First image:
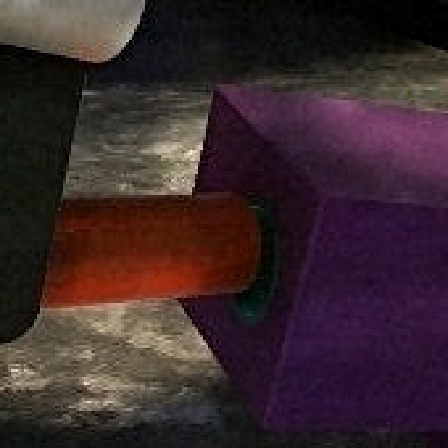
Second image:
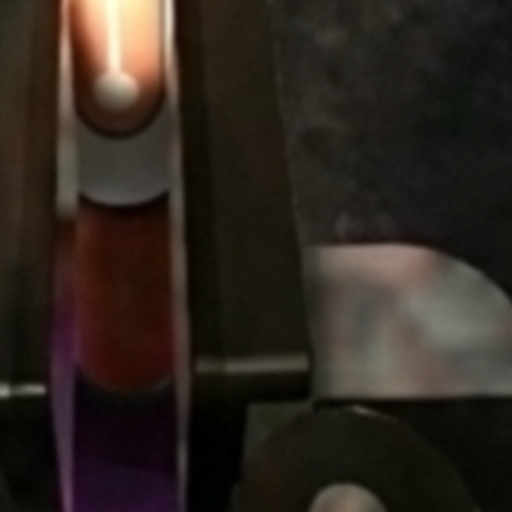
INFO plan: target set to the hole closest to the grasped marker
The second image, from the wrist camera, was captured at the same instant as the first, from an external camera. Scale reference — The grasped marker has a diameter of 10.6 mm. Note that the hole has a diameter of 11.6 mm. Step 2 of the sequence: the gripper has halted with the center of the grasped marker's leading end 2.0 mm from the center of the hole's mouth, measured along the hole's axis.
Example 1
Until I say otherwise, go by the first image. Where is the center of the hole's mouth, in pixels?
(251, 260)

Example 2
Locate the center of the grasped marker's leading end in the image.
(236, 242)

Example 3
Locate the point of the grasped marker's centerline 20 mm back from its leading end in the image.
(57, 253)

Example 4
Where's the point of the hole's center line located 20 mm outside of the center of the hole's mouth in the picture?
(64, 249)

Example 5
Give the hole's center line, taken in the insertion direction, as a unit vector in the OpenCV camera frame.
[0.88, 0.00, 0.48]

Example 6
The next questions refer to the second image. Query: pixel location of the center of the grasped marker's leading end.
(129, 346)

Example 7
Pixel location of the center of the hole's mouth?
(121, 342)

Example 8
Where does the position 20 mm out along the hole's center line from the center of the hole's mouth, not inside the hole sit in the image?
(158, 202)

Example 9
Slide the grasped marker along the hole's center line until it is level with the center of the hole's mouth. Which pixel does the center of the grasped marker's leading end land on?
(125, 359)

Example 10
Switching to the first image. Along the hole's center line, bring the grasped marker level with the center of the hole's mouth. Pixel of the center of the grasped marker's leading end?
(253, 243)

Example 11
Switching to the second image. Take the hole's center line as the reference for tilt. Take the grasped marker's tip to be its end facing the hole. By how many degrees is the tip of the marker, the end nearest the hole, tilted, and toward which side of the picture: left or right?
11° to the right

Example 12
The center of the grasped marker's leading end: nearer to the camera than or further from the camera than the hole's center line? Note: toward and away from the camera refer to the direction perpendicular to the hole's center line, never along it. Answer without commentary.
nearer

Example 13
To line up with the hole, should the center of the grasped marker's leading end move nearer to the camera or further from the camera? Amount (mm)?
further, 2 mm
